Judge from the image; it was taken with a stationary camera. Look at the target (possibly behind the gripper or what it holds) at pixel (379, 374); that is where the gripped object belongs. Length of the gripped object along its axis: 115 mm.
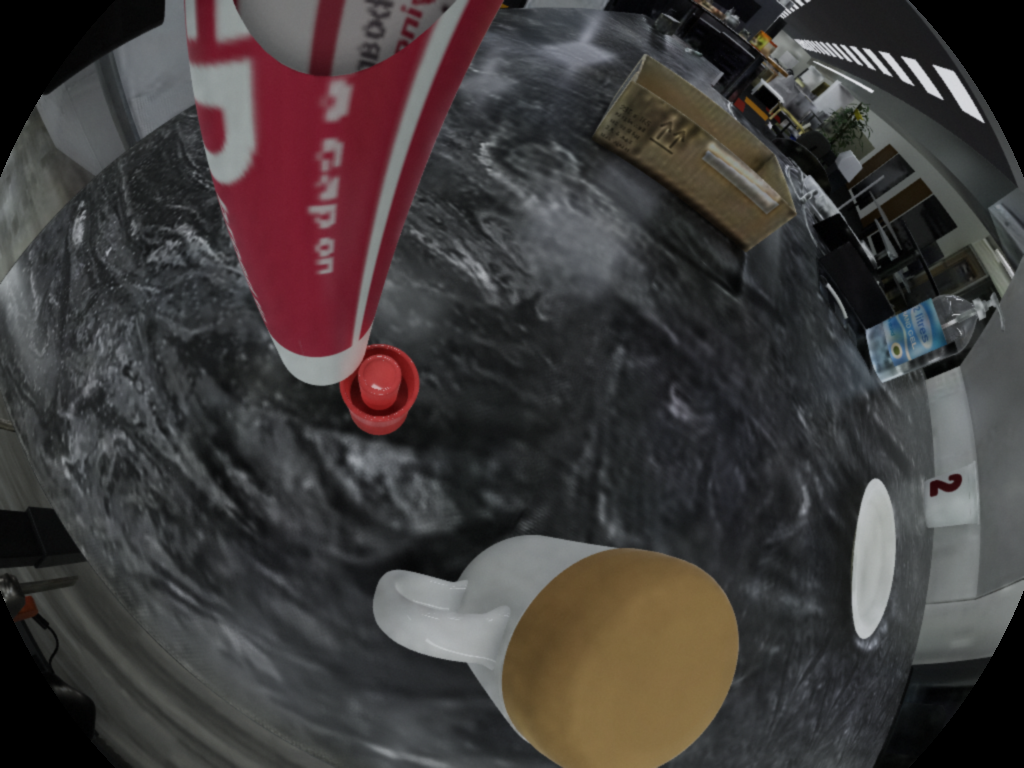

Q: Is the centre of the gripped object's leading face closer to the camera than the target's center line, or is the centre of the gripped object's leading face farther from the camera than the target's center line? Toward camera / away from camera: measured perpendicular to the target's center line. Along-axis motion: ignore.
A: Farther
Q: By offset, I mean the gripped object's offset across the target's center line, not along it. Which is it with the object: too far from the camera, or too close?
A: Too far from the camera, 3.9 mm.
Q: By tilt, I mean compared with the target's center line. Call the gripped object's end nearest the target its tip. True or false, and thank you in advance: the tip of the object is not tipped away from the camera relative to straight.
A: False
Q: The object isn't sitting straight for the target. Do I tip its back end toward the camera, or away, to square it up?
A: Away
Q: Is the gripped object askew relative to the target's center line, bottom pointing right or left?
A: Left
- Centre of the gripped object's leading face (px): (322, 342)
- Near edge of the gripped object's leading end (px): (327, 386)
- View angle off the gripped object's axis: 18.7 degrees
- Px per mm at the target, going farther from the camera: 4.4
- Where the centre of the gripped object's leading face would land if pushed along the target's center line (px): (329, 364)
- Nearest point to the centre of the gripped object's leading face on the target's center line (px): (380, 353)
